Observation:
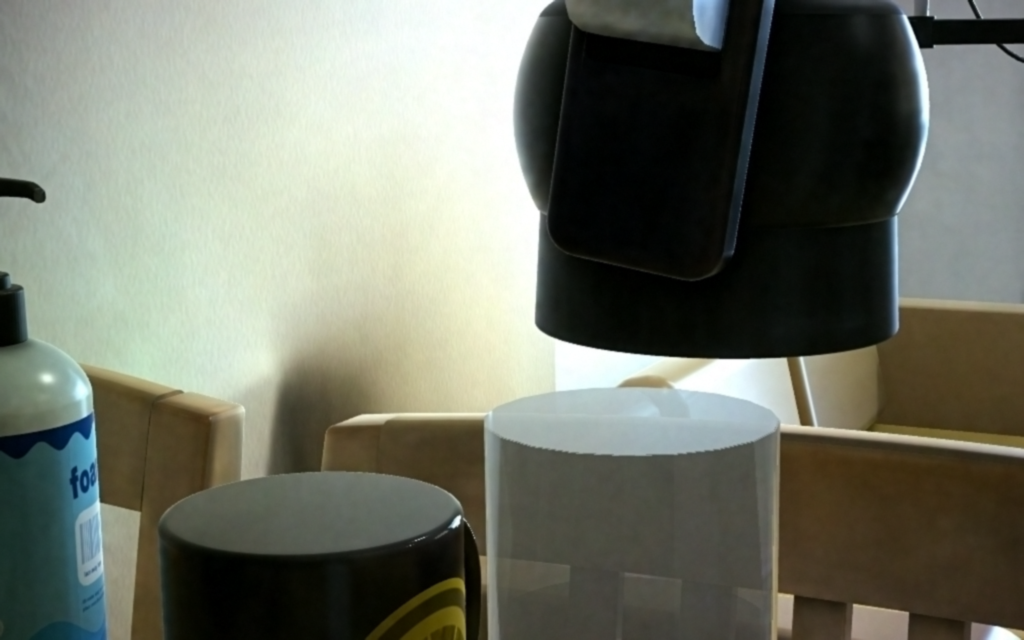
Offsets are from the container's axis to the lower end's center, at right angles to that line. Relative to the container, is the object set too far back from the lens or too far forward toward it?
Too far forward toward the lens, 11 mm.

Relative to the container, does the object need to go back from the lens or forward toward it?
Back from the lens, 11 mm.

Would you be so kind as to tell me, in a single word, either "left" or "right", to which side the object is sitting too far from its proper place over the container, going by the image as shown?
right

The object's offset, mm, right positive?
11 mm

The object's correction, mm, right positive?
-11 mm
